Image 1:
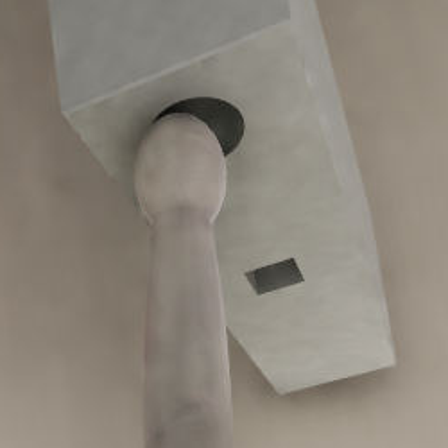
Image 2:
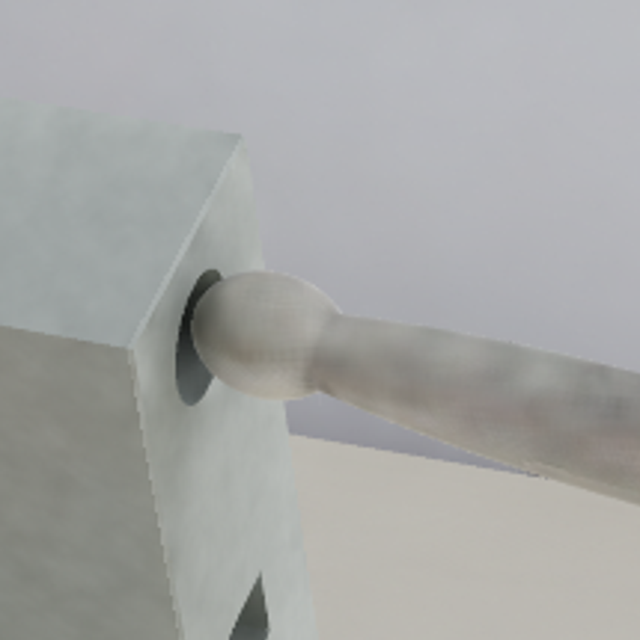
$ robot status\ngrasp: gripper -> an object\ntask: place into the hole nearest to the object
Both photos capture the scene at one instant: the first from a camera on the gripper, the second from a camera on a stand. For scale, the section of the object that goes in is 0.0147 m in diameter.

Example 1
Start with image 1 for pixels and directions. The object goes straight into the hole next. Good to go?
Not yet. Tilt the object's tail end 6° right and 2° toward the camera, pivoting on its leading end. Shift the object 2.5 mm right and 4.4 mm away from the camera. Then push it straight in.
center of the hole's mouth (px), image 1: [196, 134]
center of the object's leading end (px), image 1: [179, 121]
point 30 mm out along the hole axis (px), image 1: [220, 302]
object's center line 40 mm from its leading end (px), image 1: [185, 362]
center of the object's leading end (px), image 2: [197, 314]
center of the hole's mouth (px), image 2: [201, 337]
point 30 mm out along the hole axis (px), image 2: [446, 381]
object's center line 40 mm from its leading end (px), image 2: [514, 404]
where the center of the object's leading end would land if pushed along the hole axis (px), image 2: [192, 314]
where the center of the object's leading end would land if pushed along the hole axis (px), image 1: [178, 118]

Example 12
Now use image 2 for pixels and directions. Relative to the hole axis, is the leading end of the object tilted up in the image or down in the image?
up

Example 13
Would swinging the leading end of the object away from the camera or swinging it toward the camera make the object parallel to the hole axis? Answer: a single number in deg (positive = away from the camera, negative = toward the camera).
-4
